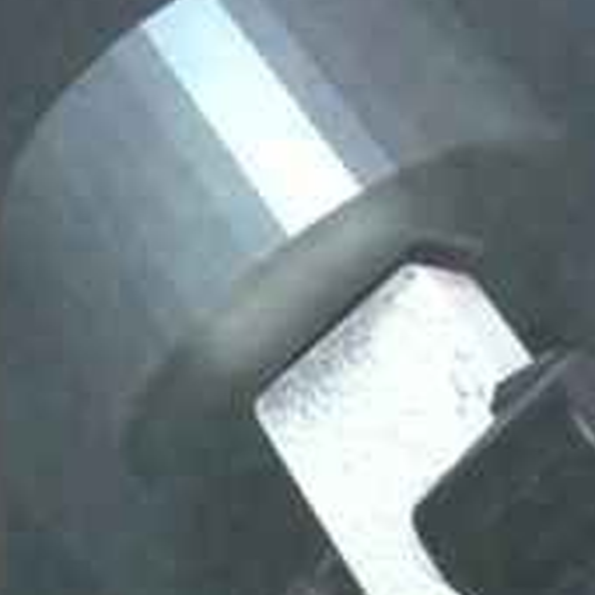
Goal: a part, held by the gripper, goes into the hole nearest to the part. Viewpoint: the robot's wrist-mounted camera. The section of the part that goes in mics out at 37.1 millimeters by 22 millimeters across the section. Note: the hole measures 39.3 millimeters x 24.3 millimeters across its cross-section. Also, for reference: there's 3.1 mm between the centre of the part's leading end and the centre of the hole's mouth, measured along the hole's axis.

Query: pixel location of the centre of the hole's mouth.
(365, 322)
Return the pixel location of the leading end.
(358, 334)
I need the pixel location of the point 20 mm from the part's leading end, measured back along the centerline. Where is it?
(428, 436)
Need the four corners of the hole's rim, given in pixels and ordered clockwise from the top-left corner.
(249, 396), (416, 238), (476, 251), (321, 394)
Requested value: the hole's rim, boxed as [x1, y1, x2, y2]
[249, 238, 476, 396]
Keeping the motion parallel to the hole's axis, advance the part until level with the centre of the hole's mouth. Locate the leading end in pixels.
(348, 320)
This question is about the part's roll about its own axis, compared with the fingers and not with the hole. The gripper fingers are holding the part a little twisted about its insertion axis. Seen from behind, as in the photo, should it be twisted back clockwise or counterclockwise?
Counterclockwise
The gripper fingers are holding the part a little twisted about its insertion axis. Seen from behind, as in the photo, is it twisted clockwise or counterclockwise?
Clockwise
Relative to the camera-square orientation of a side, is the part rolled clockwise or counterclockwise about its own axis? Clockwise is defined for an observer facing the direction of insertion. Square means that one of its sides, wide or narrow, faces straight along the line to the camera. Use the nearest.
counterclockwise
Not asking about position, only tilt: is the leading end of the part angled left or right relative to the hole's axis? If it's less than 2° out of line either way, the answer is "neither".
neither
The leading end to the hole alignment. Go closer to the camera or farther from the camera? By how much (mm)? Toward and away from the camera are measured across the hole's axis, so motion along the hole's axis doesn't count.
farther, 6 mm
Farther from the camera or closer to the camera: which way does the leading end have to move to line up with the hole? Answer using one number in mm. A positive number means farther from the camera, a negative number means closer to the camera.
+6
